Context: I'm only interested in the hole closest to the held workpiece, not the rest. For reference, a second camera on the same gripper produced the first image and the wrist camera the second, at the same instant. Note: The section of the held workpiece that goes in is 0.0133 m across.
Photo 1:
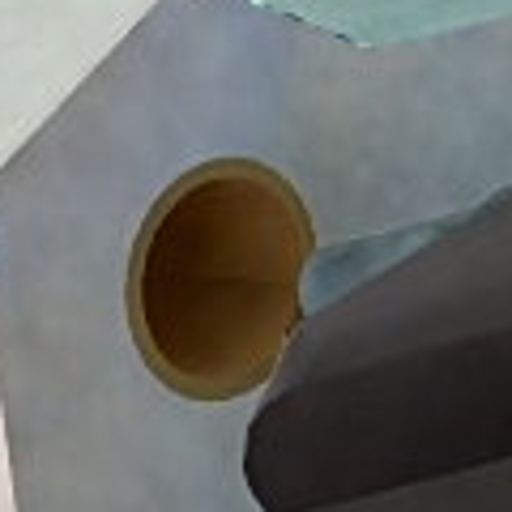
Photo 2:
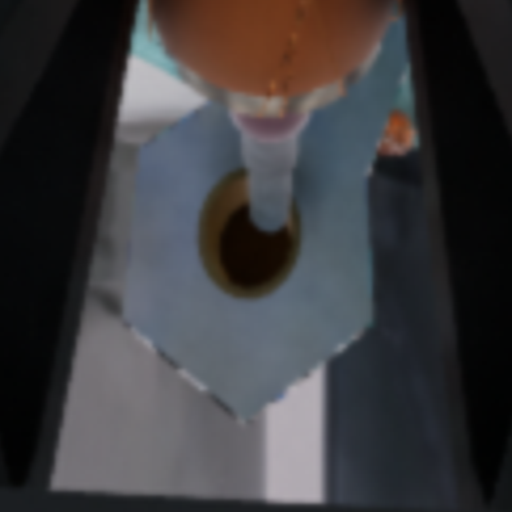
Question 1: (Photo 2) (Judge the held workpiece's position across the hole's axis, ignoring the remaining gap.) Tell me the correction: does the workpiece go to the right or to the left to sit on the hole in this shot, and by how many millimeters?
To the left, 3 millimeters
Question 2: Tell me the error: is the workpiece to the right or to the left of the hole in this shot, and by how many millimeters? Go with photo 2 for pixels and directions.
To the right, 3 millimeters
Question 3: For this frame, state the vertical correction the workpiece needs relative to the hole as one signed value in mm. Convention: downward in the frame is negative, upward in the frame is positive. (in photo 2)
-2 mm
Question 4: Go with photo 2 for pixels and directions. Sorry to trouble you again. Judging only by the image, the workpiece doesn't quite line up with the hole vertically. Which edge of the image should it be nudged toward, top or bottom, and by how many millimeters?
Bottom, 2 mm
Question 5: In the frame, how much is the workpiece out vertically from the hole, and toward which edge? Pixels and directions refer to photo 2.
2 mm, toward the top edge
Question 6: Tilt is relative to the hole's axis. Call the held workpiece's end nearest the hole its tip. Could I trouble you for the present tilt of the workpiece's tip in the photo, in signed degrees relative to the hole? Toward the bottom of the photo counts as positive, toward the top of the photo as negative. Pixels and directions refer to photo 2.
+20°
